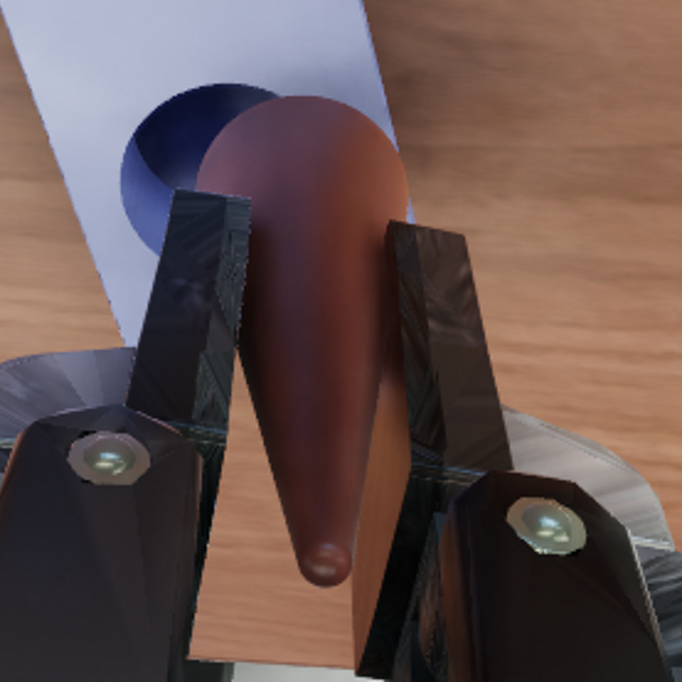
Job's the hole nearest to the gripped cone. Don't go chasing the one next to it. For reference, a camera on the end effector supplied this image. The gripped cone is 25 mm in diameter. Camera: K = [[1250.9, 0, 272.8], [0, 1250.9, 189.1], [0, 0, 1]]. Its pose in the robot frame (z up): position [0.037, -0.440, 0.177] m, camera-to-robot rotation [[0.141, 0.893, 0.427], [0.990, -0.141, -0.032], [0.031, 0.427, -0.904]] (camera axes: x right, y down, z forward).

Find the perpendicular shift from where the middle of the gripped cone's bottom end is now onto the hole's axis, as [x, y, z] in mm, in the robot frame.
[0.6, -8.8, 0.0]
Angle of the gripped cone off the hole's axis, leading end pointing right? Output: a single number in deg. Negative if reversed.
1
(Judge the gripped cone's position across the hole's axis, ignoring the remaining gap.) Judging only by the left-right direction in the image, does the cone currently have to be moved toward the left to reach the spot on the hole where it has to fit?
Yes
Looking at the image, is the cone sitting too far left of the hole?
No
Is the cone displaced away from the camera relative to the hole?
No
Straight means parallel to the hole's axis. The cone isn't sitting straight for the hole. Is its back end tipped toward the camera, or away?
Toward
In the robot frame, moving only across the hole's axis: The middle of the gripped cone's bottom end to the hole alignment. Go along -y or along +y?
-y
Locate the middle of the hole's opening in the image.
(228, 184)
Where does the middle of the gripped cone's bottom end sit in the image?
(301, 200)
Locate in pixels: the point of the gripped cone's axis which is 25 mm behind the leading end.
(307, 273)
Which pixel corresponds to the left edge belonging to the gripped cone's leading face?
(194, 205)
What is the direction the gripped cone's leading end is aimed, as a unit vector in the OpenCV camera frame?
[0.00, -0.28, 0.96]
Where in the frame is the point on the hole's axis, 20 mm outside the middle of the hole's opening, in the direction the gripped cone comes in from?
(227, 262)
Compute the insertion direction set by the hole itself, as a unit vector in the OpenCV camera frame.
[-0.03, -0.43, 0.90]
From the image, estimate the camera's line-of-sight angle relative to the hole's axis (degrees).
25°
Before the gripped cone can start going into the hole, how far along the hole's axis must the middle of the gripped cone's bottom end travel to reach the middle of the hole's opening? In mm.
8.4 mm
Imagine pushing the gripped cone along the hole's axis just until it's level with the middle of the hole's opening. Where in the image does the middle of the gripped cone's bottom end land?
(298, 170)
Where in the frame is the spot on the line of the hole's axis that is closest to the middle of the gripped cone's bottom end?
(227, 215)
